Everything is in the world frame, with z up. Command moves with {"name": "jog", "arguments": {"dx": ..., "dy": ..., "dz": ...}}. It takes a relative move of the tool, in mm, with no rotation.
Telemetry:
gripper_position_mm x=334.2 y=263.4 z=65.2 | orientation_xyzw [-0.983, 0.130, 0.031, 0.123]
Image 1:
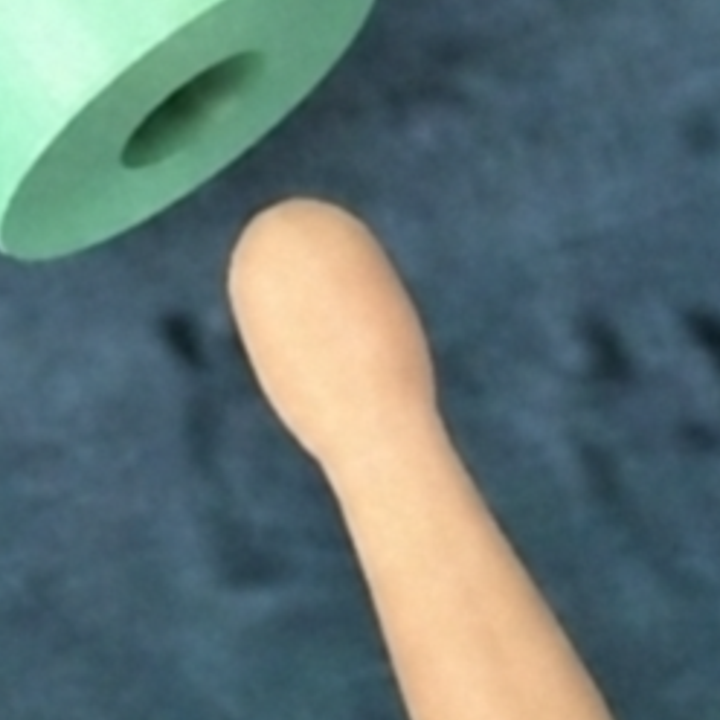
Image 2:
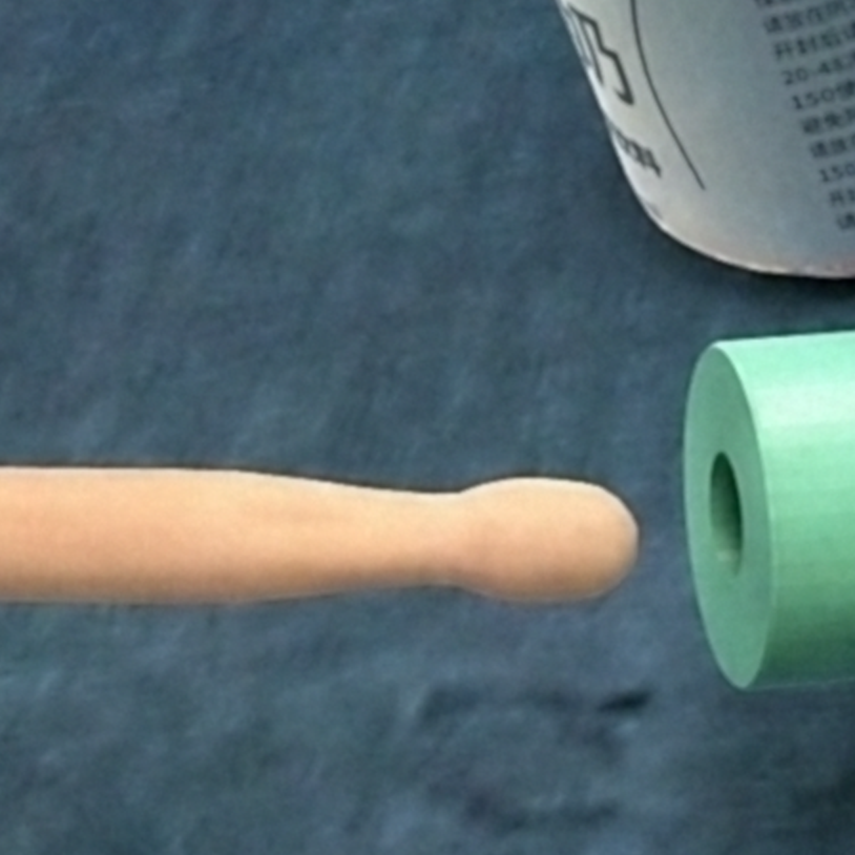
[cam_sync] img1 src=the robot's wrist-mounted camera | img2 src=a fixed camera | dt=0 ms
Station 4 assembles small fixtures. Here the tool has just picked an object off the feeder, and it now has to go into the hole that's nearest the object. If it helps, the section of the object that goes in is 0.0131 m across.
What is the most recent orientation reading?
[-0.983, 0.130, 0.031, 0.123]
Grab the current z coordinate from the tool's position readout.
65.2
